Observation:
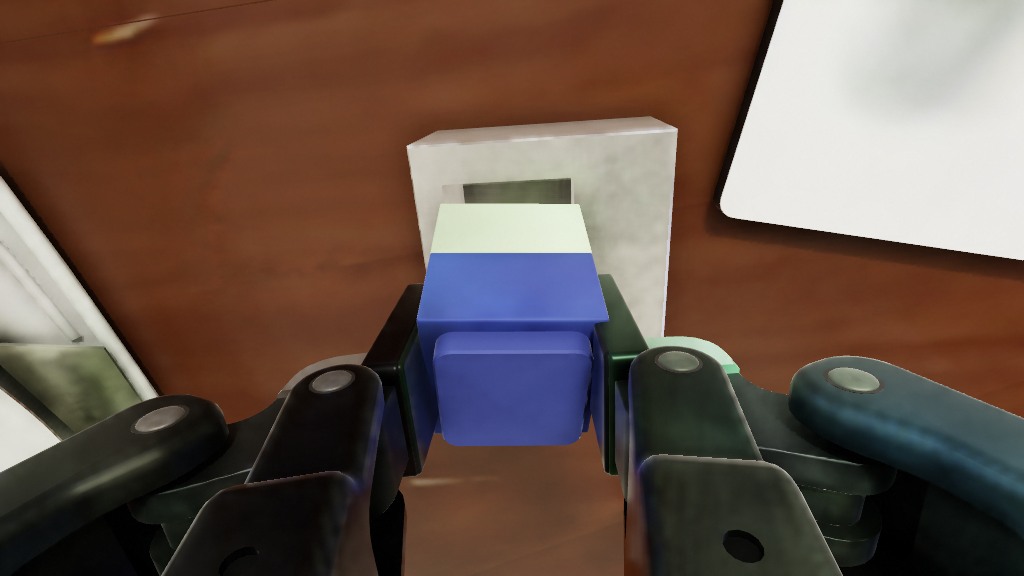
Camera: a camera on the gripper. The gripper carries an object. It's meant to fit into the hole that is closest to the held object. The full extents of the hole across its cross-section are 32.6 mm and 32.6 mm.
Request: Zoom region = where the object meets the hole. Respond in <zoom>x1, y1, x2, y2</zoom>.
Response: <zoom>310, 100, 700, 490</zoom>
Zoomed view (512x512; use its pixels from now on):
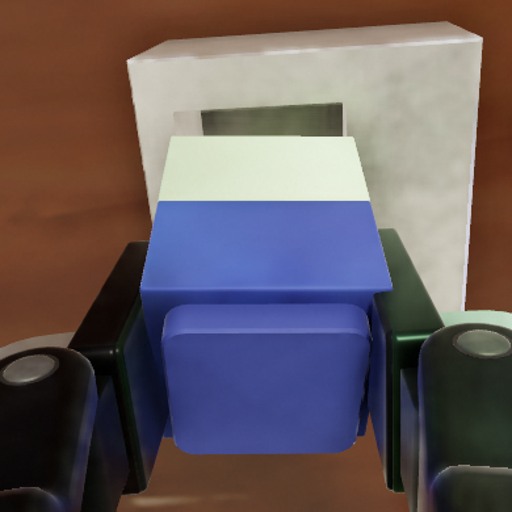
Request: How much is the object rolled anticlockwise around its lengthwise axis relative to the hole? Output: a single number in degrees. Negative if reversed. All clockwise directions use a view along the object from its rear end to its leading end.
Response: -5
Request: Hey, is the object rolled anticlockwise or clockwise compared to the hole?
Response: clockwise
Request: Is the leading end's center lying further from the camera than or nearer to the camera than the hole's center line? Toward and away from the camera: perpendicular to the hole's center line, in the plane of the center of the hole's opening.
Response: further
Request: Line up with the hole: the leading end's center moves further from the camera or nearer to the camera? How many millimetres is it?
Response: 1.8 mm nearer
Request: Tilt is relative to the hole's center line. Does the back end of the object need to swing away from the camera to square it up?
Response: No
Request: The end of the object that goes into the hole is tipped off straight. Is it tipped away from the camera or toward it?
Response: toward
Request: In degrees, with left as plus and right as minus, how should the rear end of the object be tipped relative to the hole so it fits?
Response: +9°
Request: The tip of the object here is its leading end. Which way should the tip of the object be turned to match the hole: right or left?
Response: Right
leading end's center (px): x=261, y=210
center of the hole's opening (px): x=264, y=189
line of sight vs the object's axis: 35°
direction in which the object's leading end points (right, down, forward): [-0.02, -0.63, 0.78]
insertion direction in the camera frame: [0.08, -0.41, 0.91]
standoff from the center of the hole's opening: 6.4 mm
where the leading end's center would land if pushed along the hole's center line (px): x=264, y=198
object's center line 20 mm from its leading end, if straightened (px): x=250, y=254
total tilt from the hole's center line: 15°
